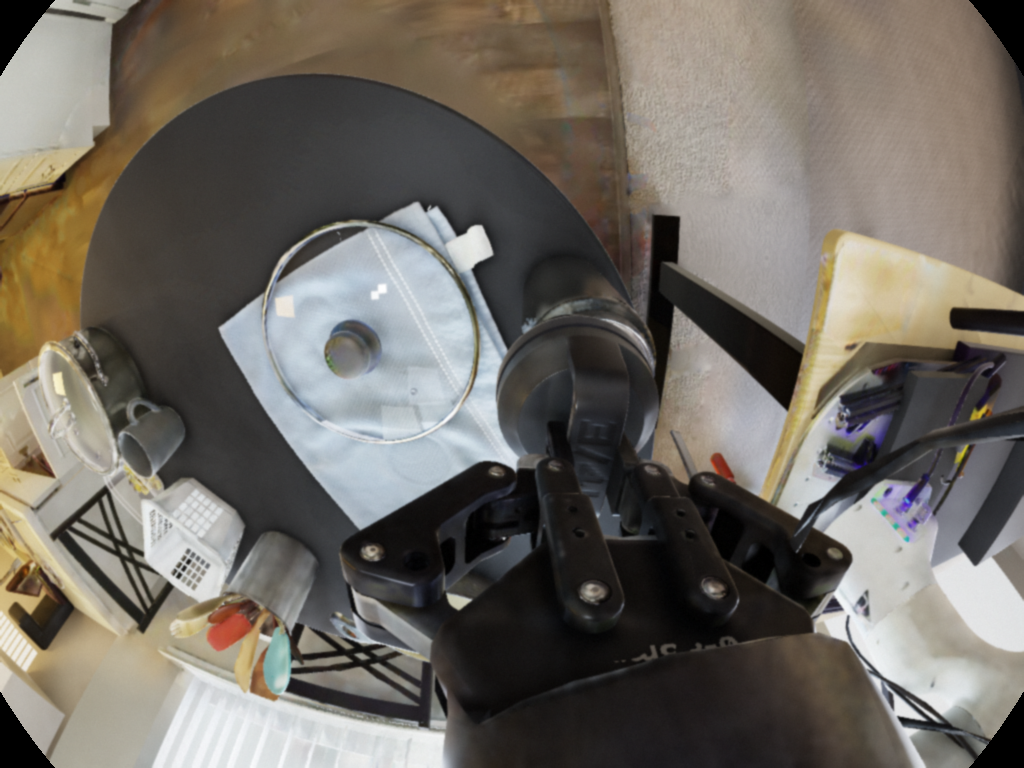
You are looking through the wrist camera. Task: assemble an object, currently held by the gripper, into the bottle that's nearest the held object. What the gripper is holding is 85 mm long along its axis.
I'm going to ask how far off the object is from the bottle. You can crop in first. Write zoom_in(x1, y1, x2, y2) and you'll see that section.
zoom_in(430, 240, 690, 500)
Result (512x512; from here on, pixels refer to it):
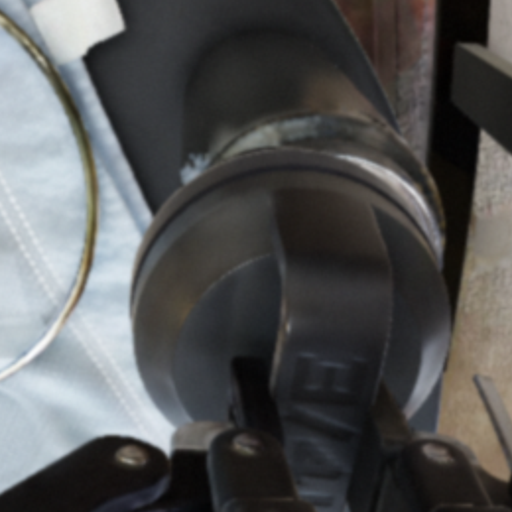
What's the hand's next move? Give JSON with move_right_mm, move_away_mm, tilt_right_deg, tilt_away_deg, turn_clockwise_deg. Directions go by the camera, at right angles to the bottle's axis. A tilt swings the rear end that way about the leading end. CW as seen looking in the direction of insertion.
{"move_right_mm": 11.4, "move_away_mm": 10.6, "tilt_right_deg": 1, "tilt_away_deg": -1, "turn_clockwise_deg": 0}
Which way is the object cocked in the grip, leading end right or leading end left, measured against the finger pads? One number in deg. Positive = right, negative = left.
0.5
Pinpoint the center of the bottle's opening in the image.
x=322, y=270
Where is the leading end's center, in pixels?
x=278, y=260
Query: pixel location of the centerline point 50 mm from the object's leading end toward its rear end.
x=296, y=355
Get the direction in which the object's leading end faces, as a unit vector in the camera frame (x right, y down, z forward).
[0.05, -0.45, 0.89]
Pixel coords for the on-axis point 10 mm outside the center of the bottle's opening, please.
x=327, y=286
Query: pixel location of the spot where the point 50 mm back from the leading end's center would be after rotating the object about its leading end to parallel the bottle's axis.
x=297, y=352
